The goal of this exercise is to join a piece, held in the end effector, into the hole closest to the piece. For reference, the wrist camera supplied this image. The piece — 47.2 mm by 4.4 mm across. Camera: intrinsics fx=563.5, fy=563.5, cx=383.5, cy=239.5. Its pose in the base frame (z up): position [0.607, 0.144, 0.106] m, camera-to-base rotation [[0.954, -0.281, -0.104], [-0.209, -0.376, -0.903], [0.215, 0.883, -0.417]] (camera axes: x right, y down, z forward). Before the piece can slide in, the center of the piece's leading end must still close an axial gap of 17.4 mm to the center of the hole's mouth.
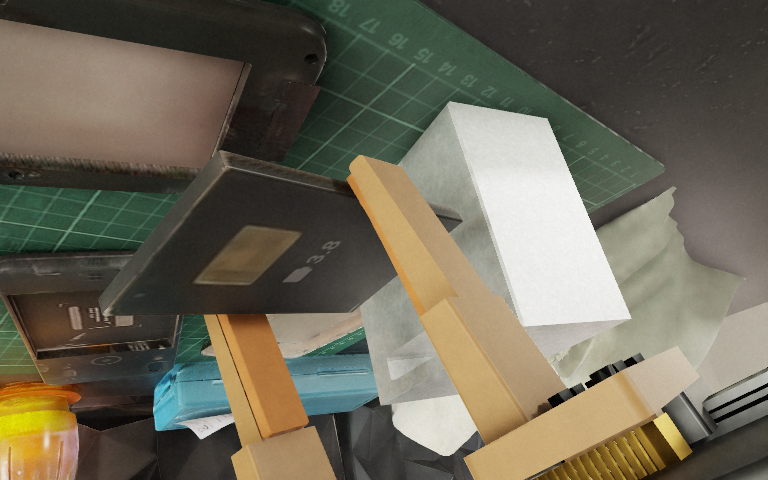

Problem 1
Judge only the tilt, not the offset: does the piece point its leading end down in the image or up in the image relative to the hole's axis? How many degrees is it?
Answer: Down, 1°
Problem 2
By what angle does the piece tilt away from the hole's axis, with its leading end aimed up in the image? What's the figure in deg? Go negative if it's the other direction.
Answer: -1
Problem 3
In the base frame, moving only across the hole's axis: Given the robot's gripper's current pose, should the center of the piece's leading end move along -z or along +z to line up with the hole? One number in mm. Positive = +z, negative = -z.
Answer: 17.6
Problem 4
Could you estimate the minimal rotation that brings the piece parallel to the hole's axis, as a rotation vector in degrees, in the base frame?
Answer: [-4, -5, 21]
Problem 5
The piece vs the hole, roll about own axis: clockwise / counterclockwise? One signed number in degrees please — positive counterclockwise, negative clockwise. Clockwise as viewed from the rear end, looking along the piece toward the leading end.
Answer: 9
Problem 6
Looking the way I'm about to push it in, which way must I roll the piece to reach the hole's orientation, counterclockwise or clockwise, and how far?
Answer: Clockwise, 9°.
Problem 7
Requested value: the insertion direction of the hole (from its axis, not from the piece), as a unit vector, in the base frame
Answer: [0.77, -0.64, 0.00]
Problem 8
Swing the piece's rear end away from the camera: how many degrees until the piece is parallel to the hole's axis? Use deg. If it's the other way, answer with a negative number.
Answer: 22
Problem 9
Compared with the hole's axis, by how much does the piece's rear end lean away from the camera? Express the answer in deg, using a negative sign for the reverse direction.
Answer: -22
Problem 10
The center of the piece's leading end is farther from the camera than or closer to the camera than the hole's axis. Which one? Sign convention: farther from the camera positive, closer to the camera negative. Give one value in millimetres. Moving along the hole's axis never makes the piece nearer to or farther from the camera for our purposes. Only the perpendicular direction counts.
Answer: -16.3
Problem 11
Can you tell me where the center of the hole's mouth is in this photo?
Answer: (425, 346)
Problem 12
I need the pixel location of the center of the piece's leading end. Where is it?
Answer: (401, 264)
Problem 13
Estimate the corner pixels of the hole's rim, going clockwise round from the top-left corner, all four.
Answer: (386, 357), (466, 302), (475, 331), (391, 382)
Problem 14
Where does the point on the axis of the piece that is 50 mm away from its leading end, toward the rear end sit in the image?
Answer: (266, 251)
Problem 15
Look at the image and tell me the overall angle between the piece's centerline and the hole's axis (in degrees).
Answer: 22°
